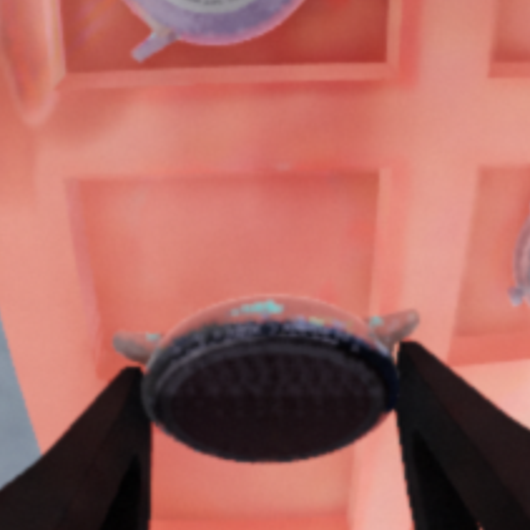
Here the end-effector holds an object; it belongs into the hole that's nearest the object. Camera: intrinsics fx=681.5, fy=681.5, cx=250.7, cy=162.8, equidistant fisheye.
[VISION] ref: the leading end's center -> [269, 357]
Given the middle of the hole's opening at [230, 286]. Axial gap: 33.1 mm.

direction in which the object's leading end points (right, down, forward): [-0.01, -0.60, 0.80]
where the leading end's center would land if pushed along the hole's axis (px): [264, 259]
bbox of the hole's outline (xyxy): [60, 166, 392, 379]
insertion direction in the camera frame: [-0.01, -0.40, 0.92]
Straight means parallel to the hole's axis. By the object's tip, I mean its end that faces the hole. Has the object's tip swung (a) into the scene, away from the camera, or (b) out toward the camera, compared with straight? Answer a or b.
b
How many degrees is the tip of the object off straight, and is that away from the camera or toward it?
14°, toward the camera
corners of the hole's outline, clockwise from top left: [60, 175], [392, 166], [375, 374], [97, 379]
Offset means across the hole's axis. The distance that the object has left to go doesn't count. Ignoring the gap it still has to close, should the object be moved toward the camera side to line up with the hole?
No
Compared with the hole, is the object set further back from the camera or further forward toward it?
Further forward
